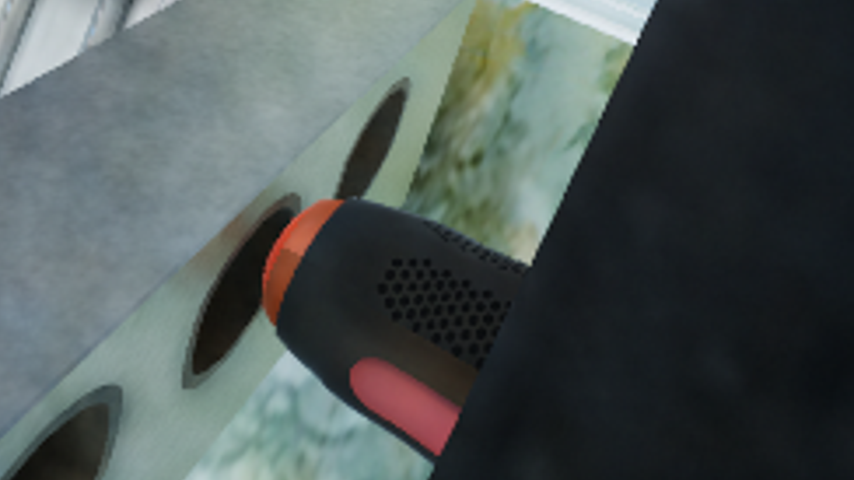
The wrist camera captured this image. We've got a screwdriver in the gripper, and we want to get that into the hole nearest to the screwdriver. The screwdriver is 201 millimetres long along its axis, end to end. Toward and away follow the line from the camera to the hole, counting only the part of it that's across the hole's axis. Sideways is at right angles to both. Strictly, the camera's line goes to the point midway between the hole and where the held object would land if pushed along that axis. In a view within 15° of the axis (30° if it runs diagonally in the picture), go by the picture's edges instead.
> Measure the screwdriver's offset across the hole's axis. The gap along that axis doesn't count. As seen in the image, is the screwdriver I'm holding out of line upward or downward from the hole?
upward
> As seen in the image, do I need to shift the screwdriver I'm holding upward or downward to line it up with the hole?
downward
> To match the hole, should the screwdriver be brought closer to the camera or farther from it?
Farther
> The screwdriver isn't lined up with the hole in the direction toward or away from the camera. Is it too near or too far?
Too near
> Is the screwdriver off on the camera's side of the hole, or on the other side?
the camera's side
